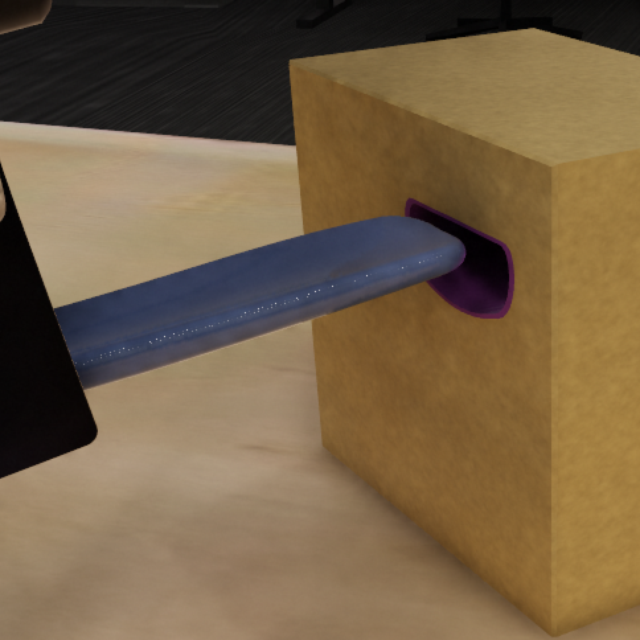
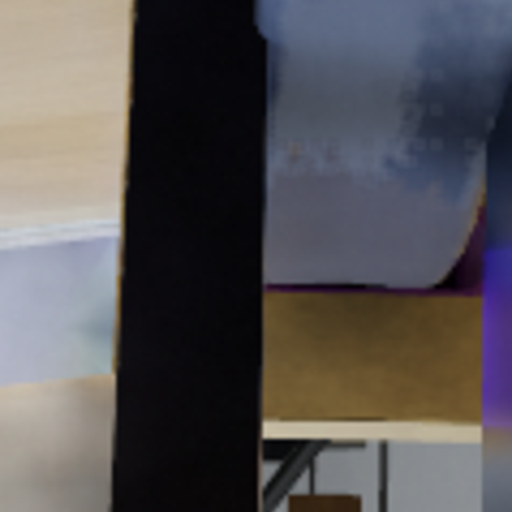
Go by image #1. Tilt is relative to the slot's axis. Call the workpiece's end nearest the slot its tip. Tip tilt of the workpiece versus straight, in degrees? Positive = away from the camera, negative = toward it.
-3°

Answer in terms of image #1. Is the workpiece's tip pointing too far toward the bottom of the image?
No

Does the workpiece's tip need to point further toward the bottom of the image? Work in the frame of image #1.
Yes

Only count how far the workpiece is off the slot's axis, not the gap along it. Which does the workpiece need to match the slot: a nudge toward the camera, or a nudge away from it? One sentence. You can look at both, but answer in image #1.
It needs a nudge away from the camera.

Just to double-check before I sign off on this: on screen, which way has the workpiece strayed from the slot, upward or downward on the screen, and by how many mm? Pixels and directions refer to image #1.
Upward, 3 mm
